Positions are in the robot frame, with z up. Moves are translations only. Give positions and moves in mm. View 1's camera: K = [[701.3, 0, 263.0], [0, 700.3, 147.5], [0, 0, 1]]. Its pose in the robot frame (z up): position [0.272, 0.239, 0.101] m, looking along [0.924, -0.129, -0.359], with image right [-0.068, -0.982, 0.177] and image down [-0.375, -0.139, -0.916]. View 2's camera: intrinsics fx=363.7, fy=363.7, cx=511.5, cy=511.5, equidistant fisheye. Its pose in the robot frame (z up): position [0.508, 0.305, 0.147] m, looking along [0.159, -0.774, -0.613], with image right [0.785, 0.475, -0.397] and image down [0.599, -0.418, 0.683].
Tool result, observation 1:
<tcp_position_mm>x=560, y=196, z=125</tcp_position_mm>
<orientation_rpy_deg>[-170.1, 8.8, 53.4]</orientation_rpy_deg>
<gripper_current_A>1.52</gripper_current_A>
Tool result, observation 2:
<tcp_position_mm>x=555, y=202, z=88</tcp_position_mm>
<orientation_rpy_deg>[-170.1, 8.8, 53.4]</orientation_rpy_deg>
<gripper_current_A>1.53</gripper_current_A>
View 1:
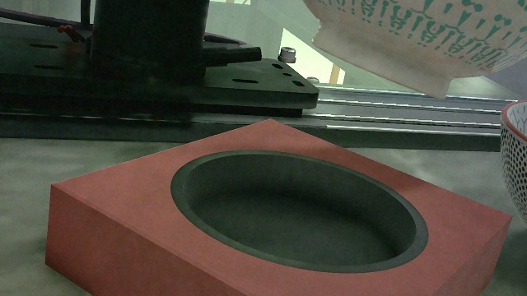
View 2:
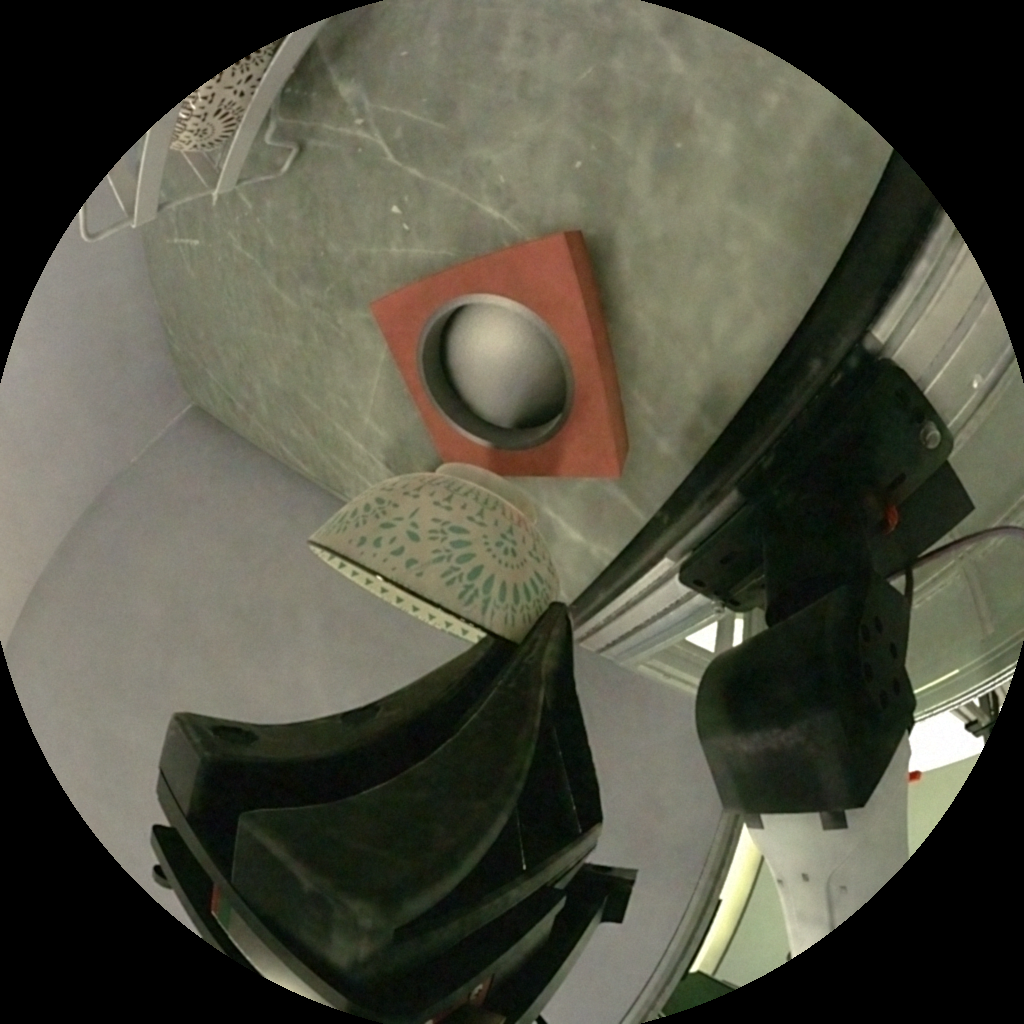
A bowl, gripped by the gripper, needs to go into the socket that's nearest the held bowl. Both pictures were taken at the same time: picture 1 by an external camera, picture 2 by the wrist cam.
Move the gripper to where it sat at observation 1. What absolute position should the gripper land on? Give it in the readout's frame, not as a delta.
x=560, y=196, z=125

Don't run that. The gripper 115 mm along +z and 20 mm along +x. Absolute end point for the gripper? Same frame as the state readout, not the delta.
x=575, y=202, z=203

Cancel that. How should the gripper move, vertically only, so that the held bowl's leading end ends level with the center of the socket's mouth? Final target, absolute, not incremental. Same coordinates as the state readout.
x=555, y=202, z=47
